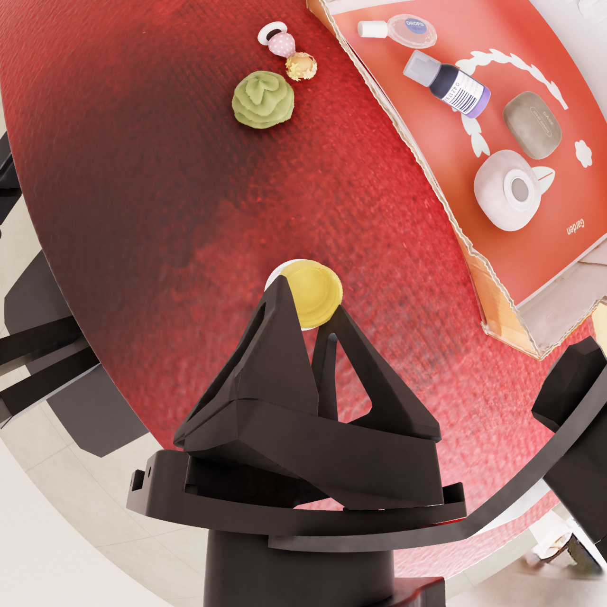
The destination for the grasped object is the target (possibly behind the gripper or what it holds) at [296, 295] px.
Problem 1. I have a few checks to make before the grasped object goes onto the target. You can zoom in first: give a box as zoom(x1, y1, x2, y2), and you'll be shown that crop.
zoom(220, 240, 380, 400)
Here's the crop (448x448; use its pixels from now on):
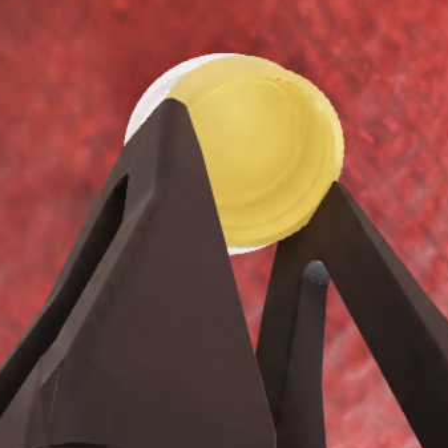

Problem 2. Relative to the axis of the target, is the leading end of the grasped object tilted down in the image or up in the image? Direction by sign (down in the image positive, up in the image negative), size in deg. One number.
-14

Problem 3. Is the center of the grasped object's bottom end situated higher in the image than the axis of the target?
yes

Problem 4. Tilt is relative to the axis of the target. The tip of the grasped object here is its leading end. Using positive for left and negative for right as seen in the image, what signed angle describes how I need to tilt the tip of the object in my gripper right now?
-13°
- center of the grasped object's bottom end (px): [233, 135]
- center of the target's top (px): [215, 156]
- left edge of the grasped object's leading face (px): [150, 142]
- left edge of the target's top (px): [124, 157]
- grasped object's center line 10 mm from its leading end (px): [248, 154]
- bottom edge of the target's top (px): [215, 244]
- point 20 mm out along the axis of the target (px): [216, 171]
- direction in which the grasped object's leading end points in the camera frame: [-0.26, -0.37, 0.89]

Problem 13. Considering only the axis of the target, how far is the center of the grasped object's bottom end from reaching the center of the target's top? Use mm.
Hard to tell when looking along the axis: about 0 to 16 mm. A side view would settle it.
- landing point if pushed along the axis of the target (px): [230, 128]
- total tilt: 19°
